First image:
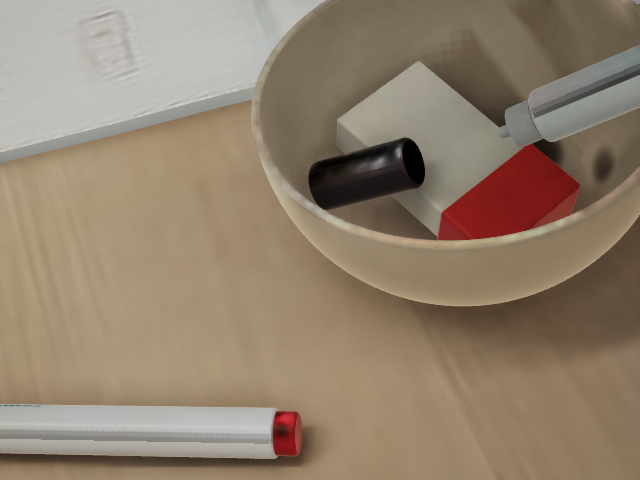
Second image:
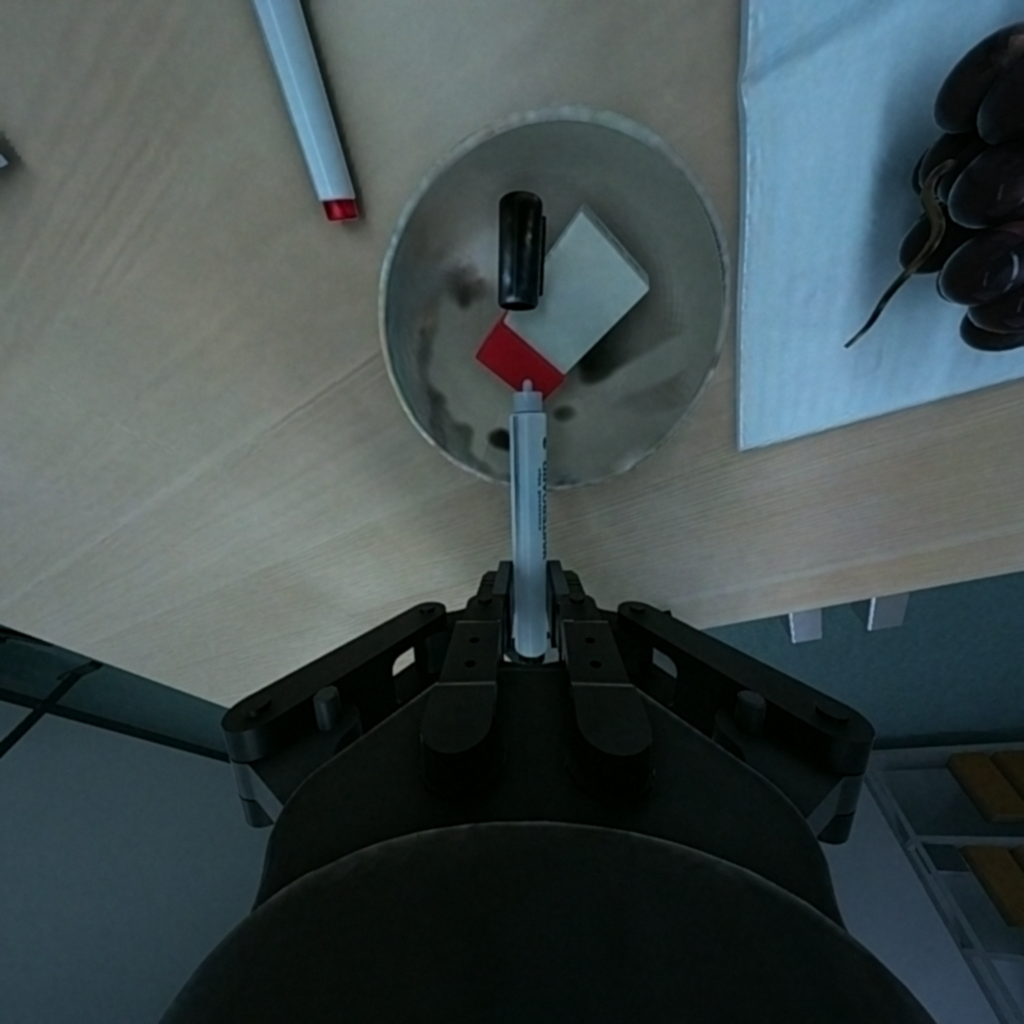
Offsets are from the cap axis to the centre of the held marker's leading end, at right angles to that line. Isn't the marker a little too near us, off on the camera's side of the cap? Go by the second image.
No

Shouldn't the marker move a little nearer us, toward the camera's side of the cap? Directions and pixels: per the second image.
Yes

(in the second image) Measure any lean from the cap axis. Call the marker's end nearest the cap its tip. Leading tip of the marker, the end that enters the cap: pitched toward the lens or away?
Away

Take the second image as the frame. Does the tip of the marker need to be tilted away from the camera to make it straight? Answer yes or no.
no

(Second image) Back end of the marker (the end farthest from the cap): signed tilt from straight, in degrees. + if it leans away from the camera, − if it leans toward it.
-6.7°

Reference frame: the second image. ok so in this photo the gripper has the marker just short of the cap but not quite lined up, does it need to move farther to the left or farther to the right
farther to the left

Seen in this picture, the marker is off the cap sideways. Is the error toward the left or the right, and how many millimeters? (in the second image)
Toward the right, 4 mm

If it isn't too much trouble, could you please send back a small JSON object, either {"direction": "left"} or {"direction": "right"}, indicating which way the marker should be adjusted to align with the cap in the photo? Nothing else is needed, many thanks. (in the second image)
{"direction": "left"}

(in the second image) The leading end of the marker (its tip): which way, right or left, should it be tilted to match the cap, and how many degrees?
Right, 2.9°

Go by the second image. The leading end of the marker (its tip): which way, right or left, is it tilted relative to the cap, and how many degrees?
Left, 2.9°
